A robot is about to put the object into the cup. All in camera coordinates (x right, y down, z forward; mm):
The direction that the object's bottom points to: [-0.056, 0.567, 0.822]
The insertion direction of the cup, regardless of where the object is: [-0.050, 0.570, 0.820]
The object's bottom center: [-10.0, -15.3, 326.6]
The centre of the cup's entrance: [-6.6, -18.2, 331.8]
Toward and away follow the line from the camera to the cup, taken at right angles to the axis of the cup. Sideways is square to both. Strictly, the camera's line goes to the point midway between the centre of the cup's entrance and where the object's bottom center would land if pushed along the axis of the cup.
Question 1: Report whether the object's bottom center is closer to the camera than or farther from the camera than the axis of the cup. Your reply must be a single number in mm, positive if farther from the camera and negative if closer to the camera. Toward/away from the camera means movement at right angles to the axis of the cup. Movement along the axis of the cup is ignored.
-5.4

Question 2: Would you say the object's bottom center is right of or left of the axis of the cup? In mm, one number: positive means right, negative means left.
-3.4

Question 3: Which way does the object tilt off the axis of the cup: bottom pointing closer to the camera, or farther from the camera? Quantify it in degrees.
0°

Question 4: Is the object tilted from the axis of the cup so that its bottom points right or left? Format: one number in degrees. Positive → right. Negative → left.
0
